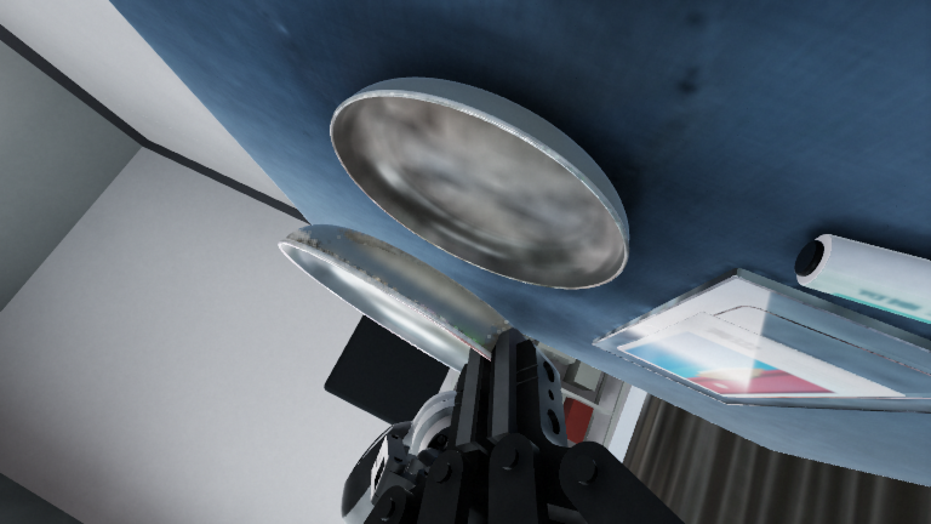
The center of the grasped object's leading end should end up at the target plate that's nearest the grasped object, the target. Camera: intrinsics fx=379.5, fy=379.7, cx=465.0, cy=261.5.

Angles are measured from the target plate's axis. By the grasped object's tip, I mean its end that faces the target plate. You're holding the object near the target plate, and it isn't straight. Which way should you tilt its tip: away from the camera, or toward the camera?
toward

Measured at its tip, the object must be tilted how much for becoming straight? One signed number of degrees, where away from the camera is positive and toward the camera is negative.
-2°

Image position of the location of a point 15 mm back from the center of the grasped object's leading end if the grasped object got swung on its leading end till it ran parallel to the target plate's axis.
x=416, y=326

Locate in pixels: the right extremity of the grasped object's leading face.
x=529, y=358

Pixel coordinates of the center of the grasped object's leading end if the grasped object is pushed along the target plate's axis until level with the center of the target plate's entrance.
x=463, y=233

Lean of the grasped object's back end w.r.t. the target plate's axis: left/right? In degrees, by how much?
left, 5°

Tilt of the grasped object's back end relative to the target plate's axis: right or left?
left

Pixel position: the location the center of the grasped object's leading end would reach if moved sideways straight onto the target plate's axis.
x=432, y=288

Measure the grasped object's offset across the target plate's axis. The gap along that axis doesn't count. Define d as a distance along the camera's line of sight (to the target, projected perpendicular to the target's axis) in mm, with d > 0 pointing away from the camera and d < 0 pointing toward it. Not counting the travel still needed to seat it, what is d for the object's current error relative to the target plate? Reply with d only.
24.2

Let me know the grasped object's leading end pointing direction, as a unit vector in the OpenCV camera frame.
[0.50, -0.81, 0.31]

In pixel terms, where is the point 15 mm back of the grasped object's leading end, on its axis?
x=413, y=324

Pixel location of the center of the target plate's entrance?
x=469, y=215

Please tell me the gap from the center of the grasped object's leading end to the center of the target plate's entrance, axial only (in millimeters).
36.8 mm

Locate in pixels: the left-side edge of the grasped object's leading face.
x=331, y=236

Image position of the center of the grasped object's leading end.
x=430, y=297
